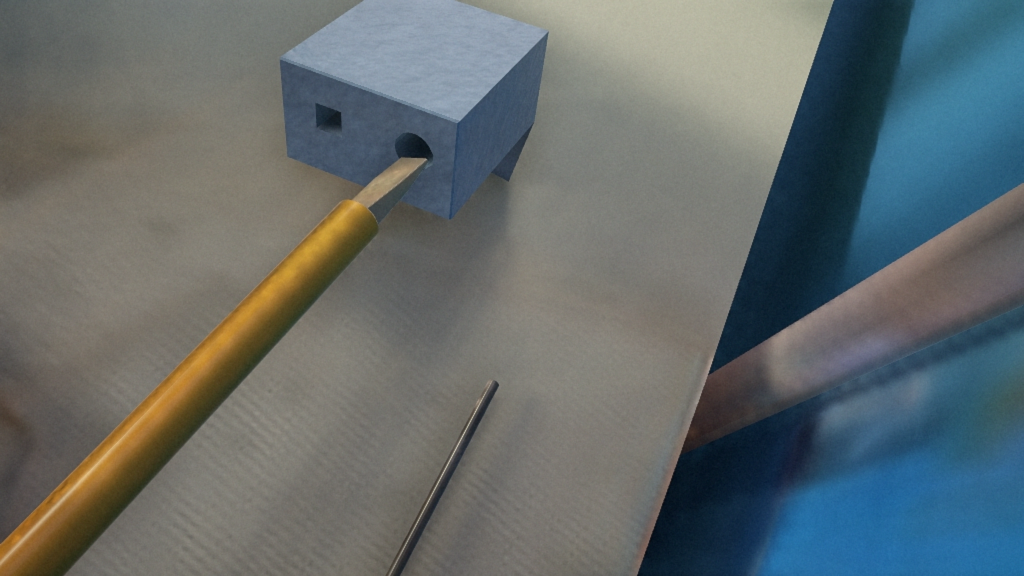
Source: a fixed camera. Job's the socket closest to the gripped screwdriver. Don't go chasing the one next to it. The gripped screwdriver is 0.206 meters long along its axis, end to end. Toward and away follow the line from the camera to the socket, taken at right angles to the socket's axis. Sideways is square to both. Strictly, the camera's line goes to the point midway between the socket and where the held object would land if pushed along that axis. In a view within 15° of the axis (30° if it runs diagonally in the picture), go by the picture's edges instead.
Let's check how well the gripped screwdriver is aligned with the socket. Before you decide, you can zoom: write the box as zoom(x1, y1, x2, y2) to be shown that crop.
zoom(350, 100, 500, 250)
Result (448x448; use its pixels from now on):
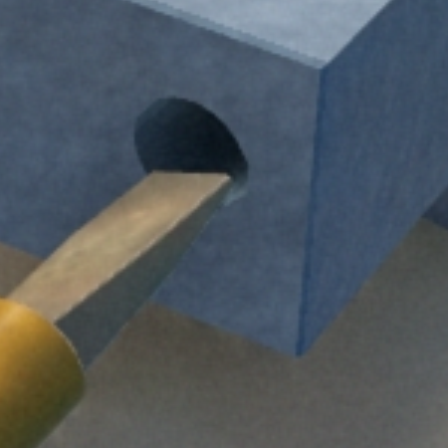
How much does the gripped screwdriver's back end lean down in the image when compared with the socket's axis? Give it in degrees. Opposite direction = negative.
3
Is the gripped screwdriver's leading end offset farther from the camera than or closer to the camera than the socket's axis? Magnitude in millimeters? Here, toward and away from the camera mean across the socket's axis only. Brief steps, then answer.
Leading end at (192, 178), socket at (191, 156)
Gap along the axis ≈ 4.9 mm
Pushed straight in, it lands at (235, 135)
Its miss has a component of 45.7 px closer to the camera
Scale that way ≈ 12.8 px/mm
Offset = 45.7 / 12.8 = 3.6 mm
Answer: 3.6 mm closer
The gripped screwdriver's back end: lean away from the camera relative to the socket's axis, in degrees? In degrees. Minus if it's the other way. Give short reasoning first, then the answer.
If it were straight, the gripped screwdriver would be seen about 44° from end-on
It's seen about 53° from end-on
Its back end leans 53 - 44 = 9° farther from the camera, so its leading end points closer to the camera
Answer: 9
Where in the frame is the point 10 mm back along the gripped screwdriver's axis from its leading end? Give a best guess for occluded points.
(93, 291)
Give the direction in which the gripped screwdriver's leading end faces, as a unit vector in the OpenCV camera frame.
[0.46, -0.68, 0.56]
